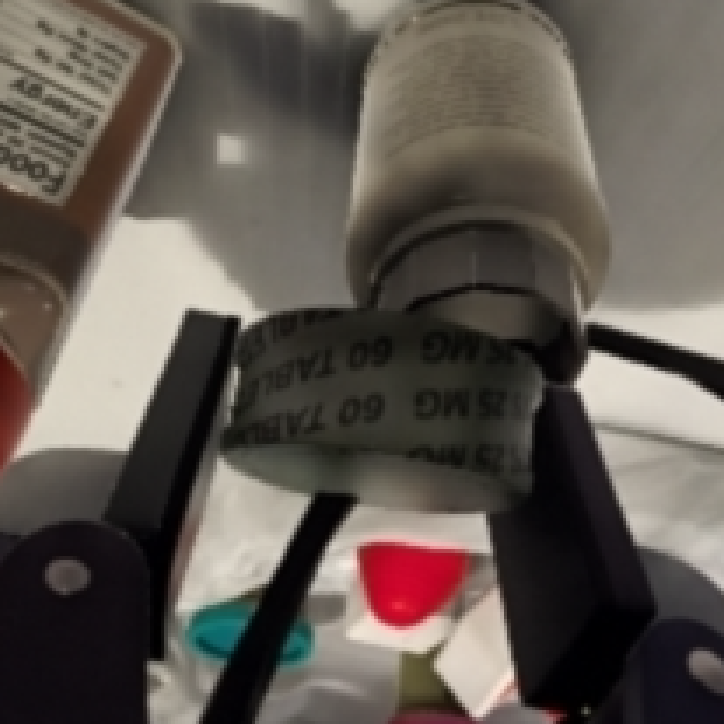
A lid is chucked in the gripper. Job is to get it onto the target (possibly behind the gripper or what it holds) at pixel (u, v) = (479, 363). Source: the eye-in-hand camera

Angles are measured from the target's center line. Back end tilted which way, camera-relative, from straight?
Away from the camera.

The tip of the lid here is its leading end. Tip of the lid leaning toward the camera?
Yes

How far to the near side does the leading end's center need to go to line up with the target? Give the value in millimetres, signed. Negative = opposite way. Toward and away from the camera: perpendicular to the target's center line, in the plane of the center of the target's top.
-16

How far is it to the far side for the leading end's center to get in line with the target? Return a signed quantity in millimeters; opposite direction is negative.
+16

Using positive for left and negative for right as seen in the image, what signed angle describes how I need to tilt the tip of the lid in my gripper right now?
7°

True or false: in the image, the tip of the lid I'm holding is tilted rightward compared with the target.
True
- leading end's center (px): [387, 372]
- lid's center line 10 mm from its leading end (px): [377, 446]
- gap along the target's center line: 16 mm
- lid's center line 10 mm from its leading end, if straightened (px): [384, 433]
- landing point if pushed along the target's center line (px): [392, 290]
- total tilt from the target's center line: 22°
